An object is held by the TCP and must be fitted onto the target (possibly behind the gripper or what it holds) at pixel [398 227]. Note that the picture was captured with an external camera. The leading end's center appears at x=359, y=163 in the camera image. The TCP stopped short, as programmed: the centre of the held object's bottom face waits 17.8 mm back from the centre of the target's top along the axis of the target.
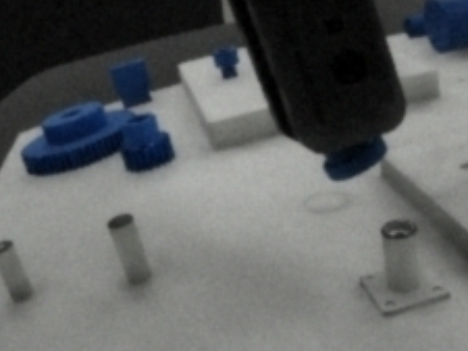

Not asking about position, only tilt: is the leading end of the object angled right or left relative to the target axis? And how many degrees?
right, 21°
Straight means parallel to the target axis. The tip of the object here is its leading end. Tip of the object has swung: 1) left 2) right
2
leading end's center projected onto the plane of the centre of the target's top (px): x=368, y=236
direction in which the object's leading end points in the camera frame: [0.54, 0.76, 0.37]
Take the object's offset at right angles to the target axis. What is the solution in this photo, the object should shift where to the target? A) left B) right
B
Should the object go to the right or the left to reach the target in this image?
The right
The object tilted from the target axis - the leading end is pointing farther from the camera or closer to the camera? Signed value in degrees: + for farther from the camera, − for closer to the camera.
-3
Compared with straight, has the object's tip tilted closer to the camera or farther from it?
Closer to the camera.
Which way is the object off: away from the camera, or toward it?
toward
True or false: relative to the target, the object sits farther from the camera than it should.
False
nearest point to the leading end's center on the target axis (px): x=391, y=155
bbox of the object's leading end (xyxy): [329, 145, 388, 182]
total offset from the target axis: 7.5 mm
